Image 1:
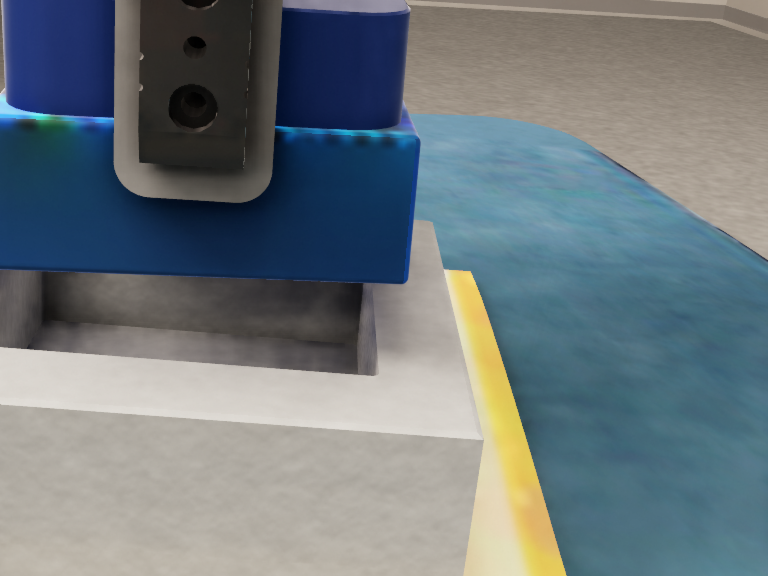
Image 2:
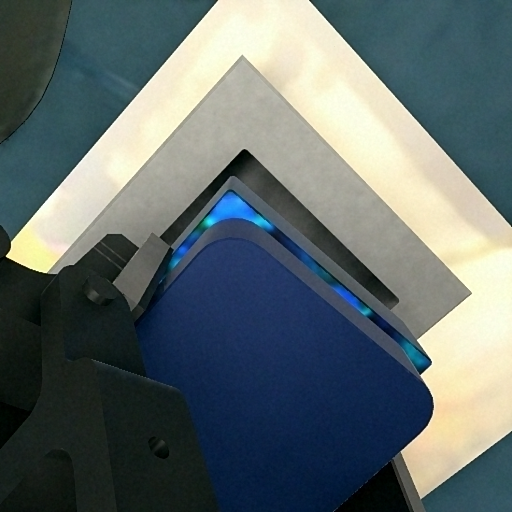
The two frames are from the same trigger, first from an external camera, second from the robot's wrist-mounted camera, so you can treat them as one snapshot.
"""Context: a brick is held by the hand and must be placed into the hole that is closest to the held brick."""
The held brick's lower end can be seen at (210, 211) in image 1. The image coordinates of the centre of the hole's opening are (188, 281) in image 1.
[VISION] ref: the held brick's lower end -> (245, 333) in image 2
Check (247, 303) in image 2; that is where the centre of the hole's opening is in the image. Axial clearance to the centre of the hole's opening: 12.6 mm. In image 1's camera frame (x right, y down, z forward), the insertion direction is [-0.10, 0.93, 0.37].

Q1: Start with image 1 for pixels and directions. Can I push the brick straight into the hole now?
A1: Not yet. Twist the brick 3° clockwise, as seen from its back end. Move the brick 3.1 mm to the left and 1.9 mm nearer to the camera. Then slide it straight in.
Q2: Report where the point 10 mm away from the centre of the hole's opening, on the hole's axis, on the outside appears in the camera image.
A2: (191, 227)
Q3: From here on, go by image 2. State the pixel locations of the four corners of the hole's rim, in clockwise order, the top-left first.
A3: (244, 147), (401, 300), (250, 431), (94, 305)
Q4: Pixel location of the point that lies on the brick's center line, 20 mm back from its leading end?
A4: (245, 369)
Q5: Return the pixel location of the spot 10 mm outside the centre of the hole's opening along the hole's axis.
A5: (247, 317)
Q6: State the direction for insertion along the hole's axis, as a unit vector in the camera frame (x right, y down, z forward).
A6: [-0.01, -0.31, 0.95]
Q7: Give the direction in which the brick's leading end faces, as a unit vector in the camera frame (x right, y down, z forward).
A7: [-0.02, -0.29, 0.96]
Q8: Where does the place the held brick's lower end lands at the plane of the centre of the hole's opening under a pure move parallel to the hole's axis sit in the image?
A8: (246, 314)
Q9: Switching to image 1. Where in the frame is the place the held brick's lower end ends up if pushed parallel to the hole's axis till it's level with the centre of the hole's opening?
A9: (206, 277)
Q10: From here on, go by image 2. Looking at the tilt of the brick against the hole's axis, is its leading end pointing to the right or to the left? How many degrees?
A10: 1° left
